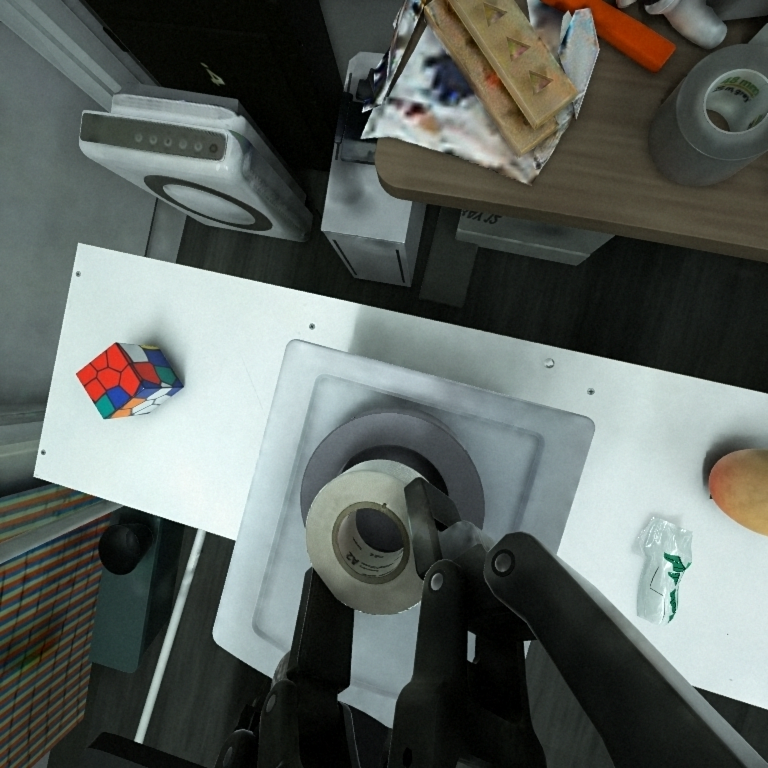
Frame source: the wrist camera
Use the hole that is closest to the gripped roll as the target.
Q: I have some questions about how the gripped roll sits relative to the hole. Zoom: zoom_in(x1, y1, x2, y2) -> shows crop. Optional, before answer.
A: zoom_in(270, 370, 490, 590)
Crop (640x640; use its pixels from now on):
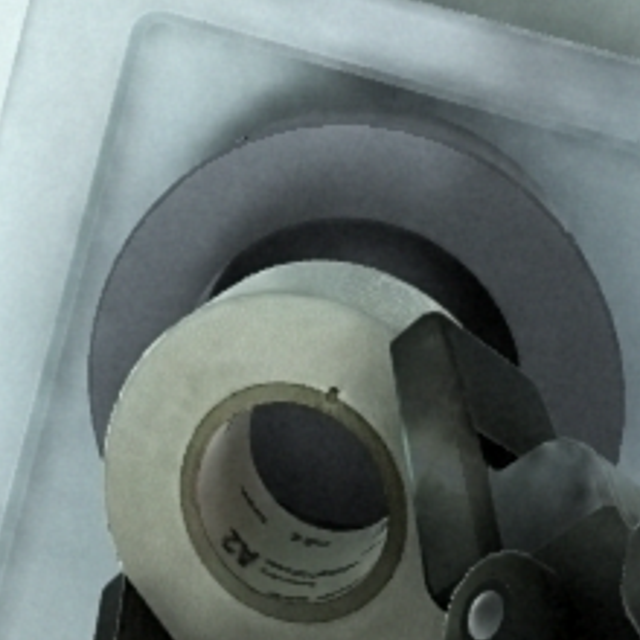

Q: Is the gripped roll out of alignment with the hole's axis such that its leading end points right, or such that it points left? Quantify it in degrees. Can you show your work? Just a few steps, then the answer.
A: Leading end at (331, 443)
20 mm back along its center line: (289, 502)
If it were straight, that would be at (311, 508)
The difference has a component of 22.8 px left
At about 7.8 px/mm, that's 22.8 / 7.8 = 2.9 mm
Its tail end leans asin(2.9 / 20) = 8° that way, so its leading end points right
Final answer: 8° right
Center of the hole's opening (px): (347, 390)
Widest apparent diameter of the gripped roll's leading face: 381 px
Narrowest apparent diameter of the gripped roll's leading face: 338 px
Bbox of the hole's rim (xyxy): [177, 217, 523, 562]
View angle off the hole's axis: 21°
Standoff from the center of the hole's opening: 18.9 mm
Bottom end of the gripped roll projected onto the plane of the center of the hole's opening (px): (345, 395)
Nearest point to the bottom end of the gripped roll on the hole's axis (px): (333, 437)
